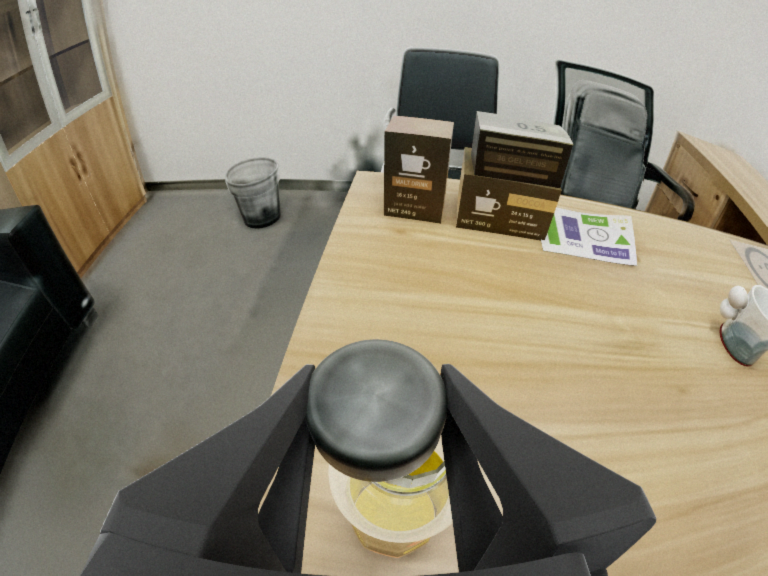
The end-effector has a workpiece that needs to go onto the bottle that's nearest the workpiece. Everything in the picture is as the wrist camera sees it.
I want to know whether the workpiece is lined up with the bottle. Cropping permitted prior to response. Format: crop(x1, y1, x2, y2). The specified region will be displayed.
crop(220, 280, 510, 570)
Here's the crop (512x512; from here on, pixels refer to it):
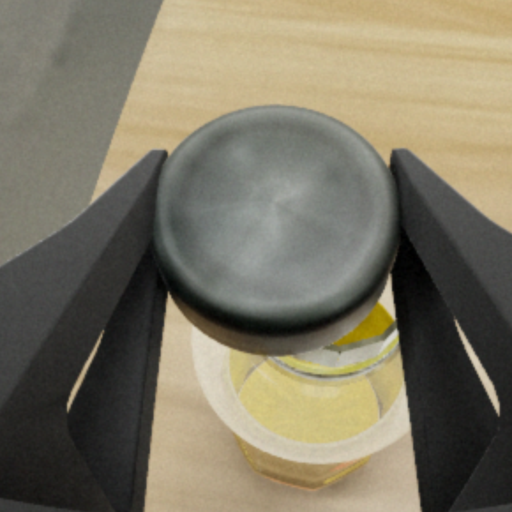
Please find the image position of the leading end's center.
[275, 245]
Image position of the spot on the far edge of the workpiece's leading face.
[287, 148]
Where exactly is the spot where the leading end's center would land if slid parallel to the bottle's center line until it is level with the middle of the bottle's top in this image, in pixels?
[276, 281]
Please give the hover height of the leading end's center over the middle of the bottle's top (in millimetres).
19.1 mm
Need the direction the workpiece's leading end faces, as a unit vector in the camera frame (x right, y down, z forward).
[0.00, 0.68, 0.73]
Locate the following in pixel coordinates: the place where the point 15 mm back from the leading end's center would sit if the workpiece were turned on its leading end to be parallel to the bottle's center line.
[274, 209]
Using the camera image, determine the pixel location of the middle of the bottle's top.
[338, 269]
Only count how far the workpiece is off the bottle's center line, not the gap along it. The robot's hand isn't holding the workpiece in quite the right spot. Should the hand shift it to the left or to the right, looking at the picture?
It should shift it to the right.
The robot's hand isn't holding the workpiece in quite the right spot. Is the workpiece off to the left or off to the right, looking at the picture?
It's off to the left.
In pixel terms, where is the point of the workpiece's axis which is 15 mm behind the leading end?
[274, 210]
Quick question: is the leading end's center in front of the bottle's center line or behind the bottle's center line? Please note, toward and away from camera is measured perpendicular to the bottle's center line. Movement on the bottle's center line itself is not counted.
In front
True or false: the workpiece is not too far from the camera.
True
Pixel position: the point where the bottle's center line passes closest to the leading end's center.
[345, 232]
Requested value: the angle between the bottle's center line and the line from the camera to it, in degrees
22°
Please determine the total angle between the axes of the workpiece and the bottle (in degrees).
1°
